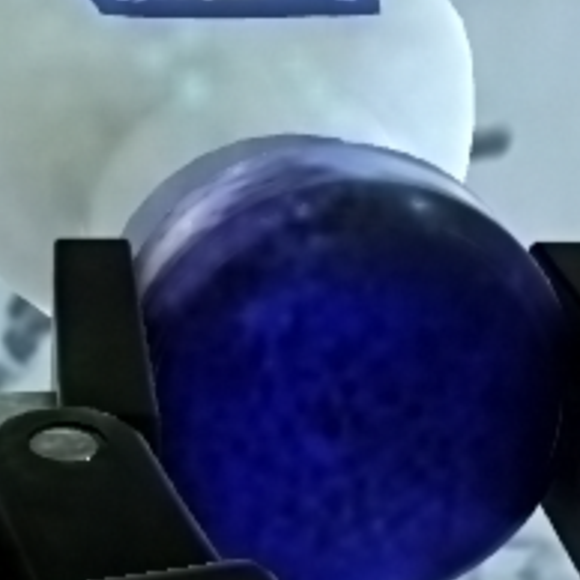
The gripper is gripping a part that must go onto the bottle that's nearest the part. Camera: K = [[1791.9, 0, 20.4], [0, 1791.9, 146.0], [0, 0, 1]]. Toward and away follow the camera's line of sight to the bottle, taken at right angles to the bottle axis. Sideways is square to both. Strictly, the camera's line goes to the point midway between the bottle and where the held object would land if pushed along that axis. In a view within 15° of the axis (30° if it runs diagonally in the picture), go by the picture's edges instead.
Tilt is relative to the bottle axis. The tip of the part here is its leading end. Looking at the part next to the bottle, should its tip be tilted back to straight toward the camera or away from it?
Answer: Its tip should be tilted back toward the camera.
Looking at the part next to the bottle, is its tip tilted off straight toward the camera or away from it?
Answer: Its tip is tilted off away from the camera.
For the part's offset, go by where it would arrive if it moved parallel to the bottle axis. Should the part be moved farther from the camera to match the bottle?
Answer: Yes
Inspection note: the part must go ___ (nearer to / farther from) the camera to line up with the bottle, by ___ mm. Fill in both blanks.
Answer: Farther from, 2.6 mm
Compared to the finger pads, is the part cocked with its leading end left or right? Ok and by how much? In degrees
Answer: 0°
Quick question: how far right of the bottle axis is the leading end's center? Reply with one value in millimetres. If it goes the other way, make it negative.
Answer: +1.9
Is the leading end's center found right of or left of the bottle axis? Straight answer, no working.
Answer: right
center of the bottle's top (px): [276, 297]
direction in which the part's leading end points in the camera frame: [-0.02, -0.26, 0.97]
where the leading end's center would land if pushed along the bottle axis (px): [284, 269]
